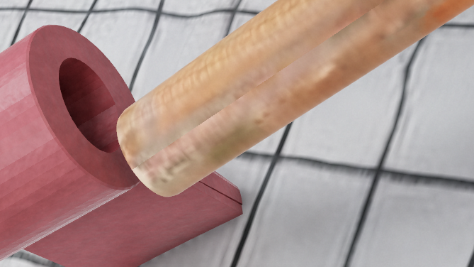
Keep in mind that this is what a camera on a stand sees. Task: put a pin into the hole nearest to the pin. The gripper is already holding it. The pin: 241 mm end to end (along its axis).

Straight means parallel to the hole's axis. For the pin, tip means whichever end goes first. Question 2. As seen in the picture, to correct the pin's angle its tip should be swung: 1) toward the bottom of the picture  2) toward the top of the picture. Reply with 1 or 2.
2
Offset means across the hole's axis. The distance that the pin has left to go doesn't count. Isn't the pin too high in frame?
No
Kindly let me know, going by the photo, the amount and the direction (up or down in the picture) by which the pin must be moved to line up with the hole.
Up, 19 mm
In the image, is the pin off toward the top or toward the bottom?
Bottom
